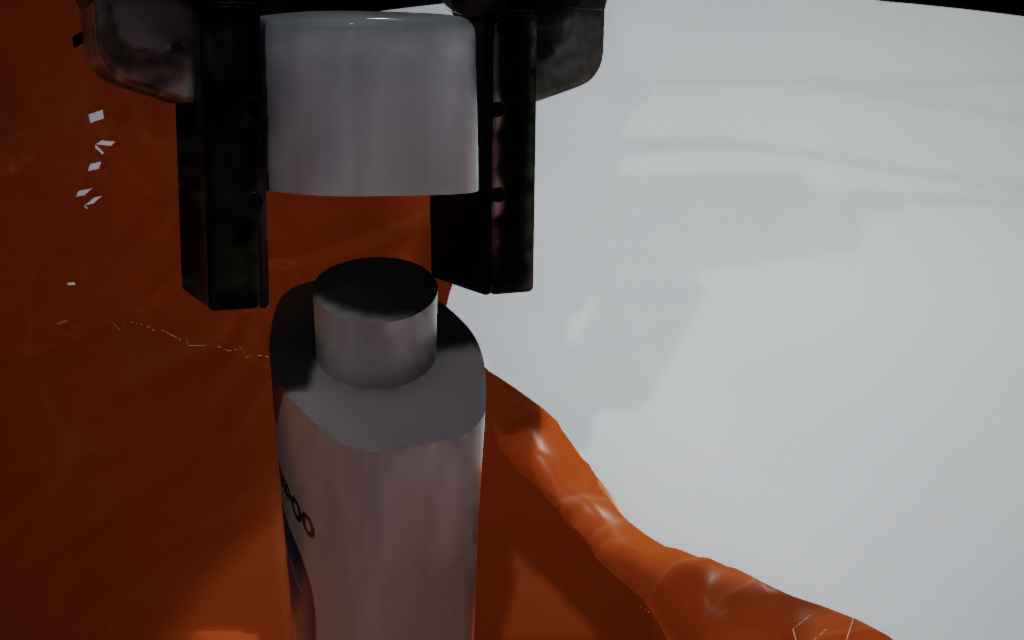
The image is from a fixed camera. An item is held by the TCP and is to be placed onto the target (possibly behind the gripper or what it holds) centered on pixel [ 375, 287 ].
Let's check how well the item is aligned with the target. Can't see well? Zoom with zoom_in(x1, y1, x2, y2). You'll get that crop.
zoom_in(90, 0, 680, 590)
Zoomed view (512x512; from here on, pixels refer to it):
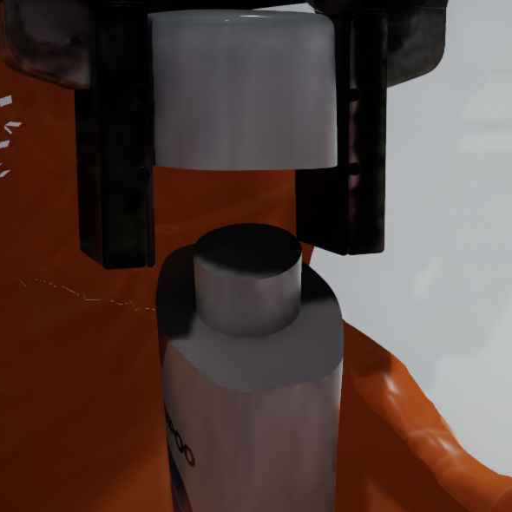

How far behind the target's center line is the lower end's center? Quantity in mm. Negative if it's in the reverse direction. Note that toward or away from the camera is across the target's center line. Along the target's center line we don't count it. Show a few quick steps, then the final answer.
Lower end at (229, 161), target at (247, 249)
Gap along the axis ≈ 18.1 mm
Pushed straight on, it lands at (231, 259)
Its miss has a component of 10.3 px toward the viewer
Scale that way ≈ 3.24 px/mm
Offset = 10.3 / 3.24 = 3.2 mm
Final answer: -3.2

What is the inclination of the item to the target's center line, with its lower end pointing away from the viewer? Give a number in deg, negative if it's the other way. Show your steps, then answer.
If it were straight, the item would be seen about 62° from end-on
It's seen about 87° from end-on
Its back end leans 87 - 62 = 25° away from the viewer, so its lower end points toward the viewer
Final answer: -25

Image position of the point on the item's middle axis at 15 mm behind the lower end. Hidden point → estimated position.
(227, 63)

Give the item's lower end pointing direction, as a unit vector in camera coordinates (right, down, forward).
[0.00, 0.99, 0.16]

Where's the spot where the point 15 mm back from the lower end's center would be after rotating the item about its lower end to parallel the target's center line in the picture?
(228, 70)
